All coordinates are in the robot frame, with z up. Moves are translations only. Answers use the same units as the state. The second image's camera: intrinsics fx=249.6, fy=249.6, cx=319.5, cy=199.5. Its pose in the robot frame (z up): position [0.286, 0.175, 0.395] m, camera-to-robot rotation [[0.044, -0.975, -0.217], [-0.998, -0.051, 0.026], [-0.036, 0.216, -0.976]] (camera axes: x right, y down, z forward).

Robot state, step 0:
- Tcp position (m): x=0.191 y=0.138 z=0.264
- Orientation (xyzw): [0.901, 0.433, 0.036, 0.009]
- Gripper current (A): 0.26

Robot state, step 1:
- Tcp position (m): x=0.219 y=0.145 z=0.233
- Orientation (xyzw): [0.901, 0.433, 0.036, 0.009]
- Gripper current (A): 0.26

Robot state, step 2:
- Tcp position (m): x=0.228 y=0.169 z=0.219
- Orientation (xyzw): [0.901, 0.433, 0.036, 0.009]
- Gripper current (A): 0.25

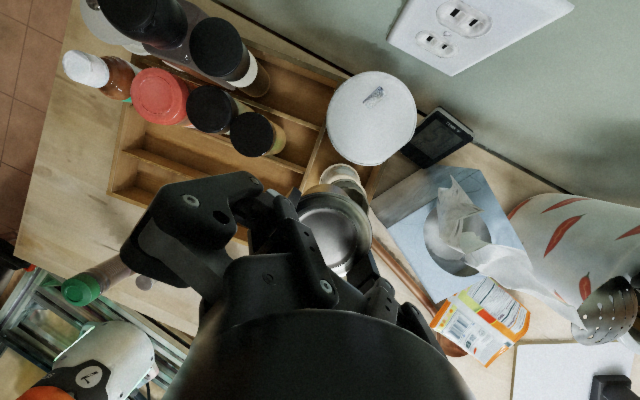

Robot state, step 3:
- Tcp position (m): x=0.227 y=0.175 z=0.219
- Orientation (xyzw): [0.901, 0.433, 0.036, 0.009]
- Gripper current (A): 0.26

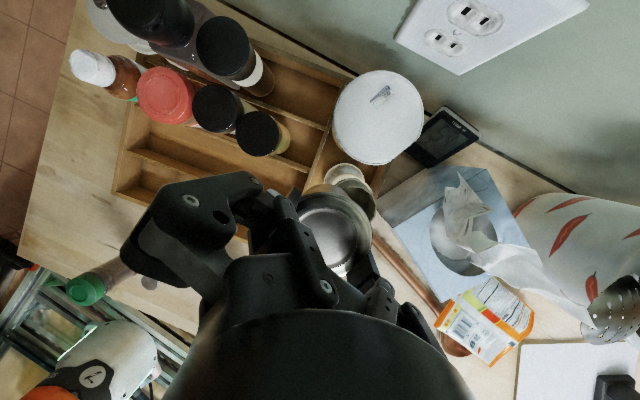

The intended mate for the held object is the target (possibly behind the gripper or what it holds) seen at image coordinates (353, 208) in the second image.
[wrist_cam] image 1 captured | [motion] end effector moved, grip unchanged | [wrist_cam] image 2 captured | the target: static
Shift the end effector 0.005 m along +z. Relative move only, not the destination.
x=0.000 y=0.000 z=0.005

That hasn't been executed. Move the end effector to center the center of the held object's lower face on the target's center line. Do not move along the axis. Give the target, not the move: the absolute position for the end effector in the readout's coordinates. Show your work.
Now at x=0.227 y=0.175 z=0.219
Move by x=0.001 y=-0.026 z=0.000
x: 0.227 + 0.001 = 0.228
y: 0.175 - 0.026 = 0.149
z: 0.219 + 0.000 = 0.219
Final answer: x=0.228 y=0.149 z=0.219

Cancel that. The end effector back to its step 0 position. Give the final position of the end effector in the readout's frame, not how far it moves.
x=0.191 y=0.138 z=0.264
